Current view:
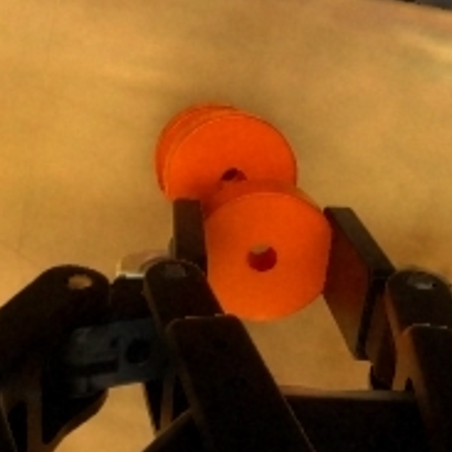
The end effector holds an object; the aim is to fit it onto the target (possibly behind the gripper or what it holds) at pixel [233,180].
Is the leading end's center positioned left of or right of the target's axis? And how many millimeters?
Right, 5.2 mm
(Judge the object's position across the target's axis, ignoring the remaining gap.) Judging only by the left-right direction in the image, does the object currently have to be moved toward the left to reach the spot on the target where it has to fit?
Yes
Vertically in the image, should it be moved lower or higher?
Higher
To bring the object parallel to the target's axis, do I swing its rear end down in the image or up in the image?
Up
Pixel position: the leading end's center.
(258, 241)
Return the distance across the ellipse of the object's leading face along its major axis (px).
140 px
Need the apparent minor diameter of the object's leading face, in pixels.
123 px
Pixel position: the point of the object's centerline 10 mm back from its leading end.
(263, 259)
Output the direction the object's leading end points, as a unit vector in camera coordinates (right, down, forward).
[0.03, -0.35, 0.94]
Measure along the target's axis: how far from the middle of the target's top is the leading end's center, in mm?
10.4 mm
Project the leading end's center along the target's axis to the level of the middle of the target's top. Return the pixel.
(249, 229)
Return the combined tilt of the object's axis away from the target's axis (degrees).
9°
